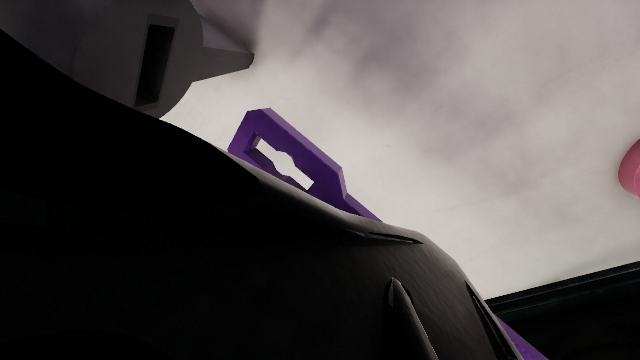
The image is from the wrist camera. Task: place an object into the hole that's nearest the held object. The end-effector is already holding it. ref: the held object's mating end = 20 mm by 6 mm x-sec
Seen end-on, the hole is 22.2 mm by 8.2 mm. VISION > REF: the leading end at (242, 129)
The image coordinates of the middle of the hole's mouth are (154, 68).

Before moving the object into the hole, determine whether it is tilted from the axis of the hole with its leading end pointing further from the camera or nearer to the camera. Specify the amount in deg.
further, 9°
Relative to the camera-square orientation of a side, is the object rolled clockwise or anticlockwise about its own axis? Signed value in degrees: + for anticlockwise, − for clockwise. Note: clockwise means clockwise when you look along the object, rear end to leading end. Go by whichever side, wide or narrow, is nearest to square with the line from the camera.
29
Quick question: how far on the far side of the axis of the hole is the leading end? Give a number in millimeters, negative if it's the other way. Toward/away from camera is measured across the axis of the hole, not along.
4
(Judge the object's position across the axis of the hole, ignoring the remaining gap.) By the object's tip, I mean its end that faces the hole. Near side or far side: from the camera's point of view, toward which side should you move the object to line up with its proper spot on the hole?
Near side
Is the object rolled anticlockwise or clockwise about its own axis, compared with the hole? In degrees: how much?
clockwise, 2°
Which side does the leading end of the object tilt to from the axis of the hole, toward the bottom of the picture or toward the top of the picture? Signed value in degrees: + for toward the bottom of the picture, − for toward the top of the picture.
-6
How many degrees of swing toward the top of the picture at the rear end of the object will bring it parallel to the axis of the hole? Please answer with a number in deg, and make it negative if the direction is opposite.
6
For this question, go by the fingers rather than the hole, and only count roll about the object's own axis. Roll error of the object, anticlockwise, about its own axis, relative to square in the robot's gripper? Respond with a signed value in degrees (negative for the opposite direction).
-1
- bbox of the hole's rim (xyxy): [134, 23, 175, 107]
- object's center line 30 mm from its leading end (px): (319, 194)
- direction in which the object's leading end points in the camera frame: [-0.77, -0.64, -0.01]
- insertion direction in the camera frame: [-0.82, -0.55, -0.16]
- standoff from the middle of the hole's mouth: 26 mm
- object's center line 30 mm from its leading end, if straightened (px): (324, 184)
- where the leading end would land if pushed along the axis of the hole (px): (161, 76)
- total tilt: 11°
